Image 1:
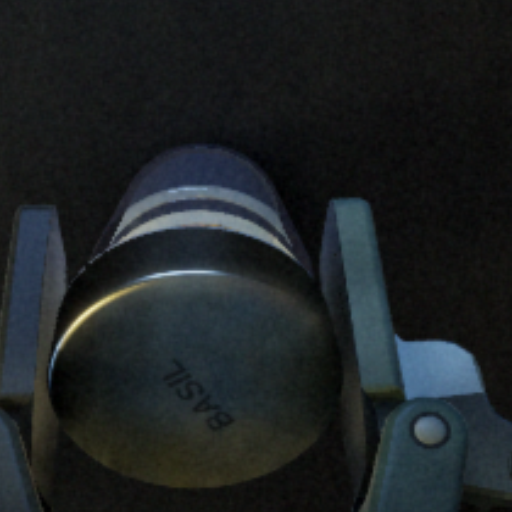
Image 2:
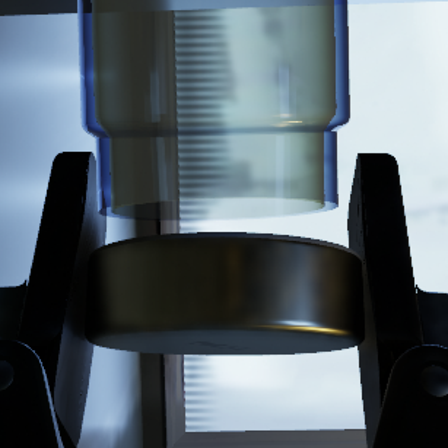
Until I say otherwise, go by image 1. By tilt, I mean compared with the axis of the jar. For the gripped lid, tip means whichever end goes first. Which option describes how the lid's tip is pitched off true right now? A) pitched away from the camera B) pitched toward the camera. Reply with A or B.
B
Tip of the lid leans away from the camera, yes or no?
No
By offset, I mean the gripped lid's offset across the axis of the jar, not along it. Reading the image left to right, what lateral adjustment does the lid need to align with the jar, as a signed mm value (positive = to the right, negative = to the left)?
+0.9 mm
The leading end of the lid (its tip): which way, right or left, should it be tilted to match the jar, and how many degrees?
Right, 2°
